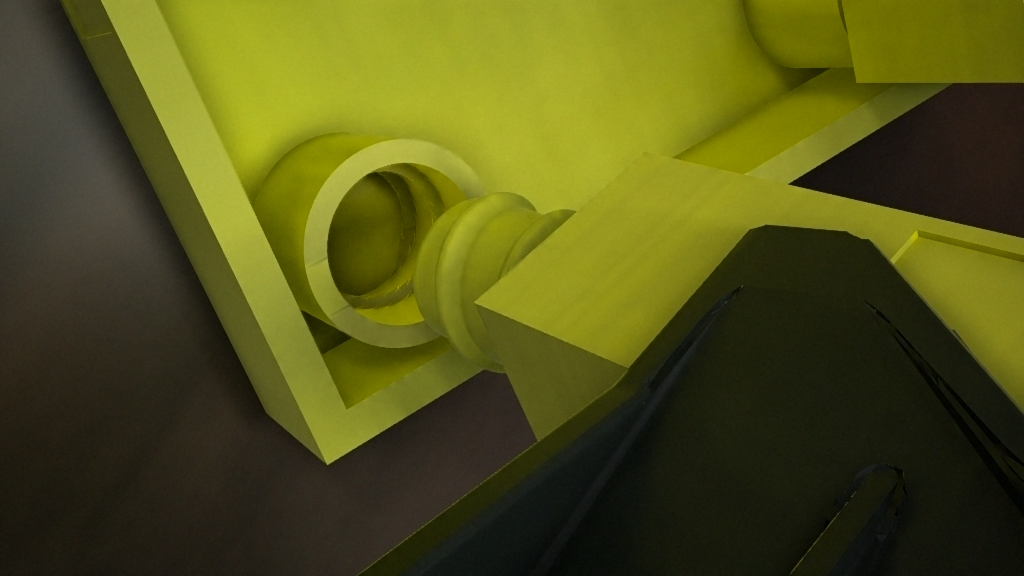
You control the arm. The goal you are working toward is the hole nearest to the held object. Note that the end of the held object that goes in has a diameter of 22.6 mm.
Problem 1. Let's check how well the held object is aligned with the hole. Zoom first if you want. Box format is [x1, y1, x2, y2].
[300, 0, 790, 490]
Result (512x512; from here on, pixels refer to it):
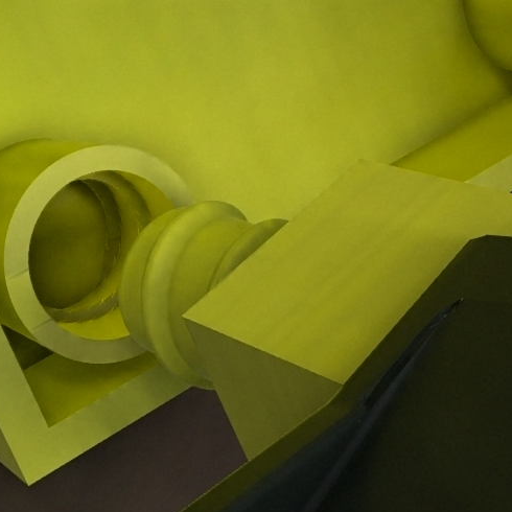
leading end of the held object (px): [177, 279]
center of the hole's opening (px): [109, 255]
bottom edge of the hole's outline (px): [84, 338]
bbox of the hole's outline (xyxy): [29, 170, 184, 339]
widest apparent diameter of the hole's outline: 171 px
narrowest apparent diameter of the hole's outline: 154 px
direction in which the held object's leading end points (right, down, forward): [-0.66, -0.26, 0.71]
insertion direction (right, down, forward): [-0.50, -0.16, 0.85]

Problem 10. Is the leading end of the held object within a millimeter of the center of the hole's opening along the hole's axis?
no
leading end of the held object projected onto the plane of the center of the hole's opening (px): [125, 263]
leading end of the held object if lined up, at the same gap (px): [161, 271]
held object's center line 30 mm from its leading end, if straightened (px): [304, 319]

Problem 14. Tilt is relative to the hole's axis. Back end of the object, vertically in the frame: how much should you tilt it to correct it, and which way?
3°, up

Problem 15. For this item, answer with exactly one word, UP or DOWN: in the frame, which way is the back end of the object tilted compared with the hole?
DOWN

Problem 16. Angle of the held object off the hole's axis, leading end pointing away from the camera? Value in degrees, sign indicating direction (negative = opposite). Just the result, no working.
-13

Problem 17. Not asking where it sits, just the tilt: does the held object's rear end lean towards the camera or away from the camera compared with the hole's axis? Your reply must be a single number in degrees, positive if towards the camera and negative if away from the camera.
-13

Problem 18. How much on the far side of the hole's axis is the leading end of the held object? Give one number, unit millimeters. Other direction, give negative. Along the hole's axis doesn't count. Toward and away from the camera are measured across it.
+2.8

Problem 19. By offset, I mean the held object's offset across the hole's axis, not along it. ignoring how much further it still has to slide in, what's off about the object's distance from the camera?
it's too far
